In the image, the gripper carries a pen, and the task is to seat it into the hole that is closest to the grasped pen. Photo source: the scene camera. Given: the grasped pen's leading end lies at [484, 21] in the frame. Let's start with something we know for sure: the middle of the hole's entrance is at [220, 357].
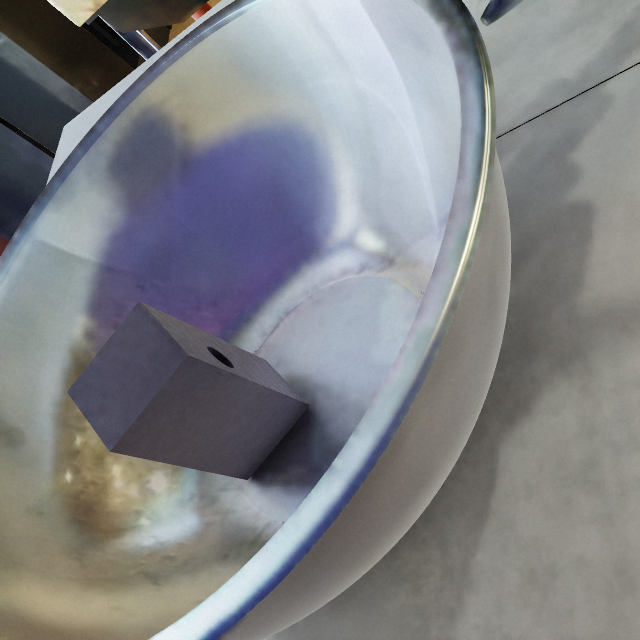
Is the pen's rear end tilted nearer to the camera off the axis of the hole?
No
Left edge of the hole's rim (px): [207, 346]
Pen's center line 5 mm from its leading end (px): [497, 7]
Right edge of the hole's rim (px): [233, 367]
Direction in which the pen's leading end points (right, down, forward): [-0.69, 0.73, 0.02]
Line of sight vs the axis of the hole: 78°
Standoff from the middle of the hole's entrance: 112.5 mm
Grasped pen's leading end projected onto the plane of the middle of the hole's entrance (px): [214, 355]
